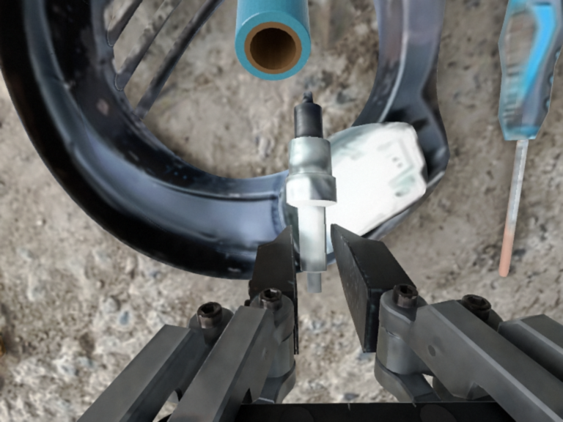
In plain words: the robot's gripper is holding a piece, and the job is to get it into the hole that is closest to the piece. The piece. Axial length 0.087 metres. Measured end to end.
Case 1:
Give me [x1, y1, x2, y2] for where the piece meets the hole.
[160, 0, 460, 300]
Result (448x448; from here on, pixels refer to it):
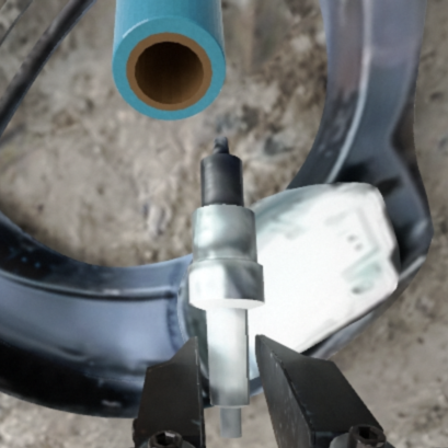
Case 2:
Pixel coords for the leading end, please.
(220, 139)
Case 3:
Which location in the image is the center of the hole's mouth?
(169, 75)
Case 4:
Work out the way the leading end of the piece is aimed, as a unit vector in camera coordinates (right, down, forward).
[-0.03, -0.99, 0.11]
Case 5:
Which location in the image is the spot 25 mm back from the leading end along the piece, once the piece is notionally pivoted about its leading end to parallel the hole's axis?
(225, 207)
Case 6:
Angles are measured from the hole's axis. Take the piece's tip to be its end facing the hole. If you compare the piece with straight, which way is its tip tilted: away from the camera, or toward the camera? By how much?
Toward the camera, 17 degrees
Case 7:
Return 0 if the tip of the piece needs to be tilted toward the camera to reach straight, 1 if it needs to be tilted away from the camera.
1
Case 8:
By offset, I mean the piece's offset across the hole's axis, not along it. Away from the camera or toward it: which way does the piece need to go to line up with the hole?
away
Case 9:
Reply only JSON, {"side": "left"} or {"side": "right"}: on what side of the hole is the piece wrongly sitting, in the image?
{"side": "right"}
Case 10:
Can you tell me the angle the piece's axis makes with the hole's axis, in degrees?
17
